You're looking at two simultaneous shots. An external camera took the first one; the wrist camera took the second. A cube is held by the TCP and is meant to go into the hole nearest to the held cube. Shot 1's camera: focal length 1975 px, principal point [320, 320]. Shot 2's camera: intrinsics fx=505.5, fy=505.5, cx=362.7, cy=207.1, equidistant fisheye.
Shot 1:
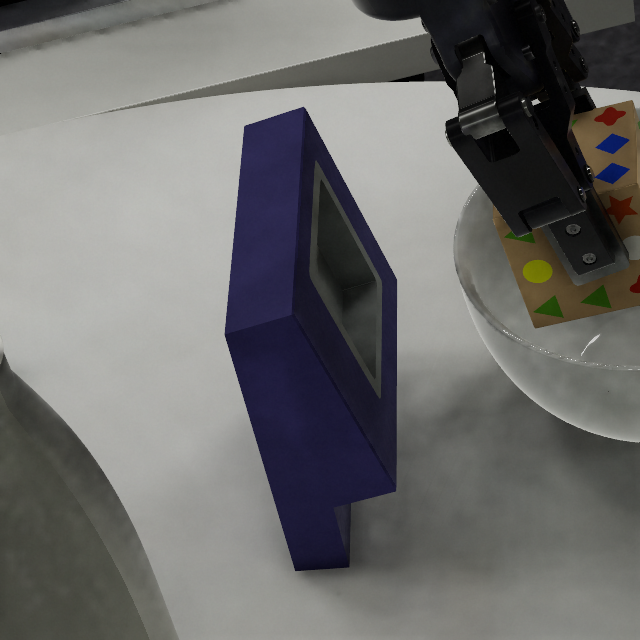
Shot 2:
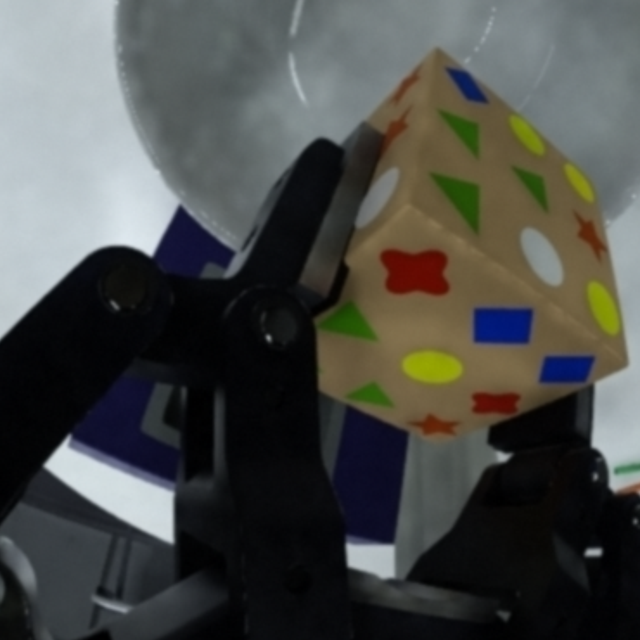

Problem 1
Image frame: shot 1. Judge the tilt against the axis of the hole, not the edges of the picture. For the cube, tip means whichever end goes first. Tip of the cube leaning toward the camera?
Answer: Yes
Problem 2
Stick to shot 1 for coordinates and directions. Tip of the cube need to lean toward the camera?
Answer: No
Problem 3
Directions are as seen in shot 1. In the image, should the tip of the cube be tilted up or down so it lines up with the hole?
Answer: down
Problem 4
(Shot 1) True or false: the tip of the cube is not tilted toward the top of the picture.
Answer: False
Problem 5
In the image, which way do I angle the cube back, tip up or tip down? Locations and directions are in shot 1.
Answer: Tip down
